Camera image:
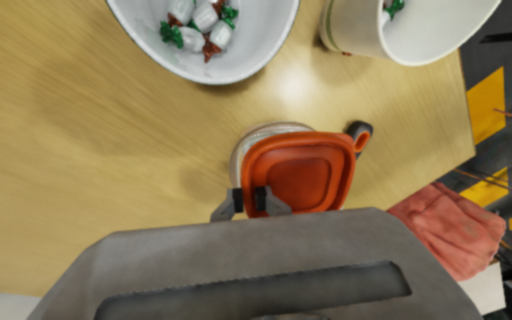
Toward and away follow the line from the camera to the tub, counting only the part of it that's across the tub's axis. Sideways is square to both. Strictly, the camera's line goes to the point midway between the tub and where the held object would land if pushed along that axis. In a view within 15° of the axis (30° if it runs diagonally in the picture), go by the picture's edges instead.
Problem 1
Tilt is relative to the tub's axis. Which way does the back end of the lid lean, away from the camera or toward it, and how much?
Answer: Toward the camera, 4 degrees.

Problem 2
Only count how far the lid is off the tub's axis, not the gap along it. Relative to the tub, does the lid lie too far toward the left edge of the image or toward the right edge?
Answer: It lies too far toward the right edge.

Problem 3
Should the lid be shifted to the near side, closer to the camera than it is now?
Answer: No

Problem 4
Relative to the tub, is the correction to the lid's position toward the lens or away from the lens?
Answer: Away from the lens

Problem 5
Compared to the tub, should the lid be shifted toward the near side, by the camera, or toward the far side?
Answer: Toward the far side, 5.2 mm.
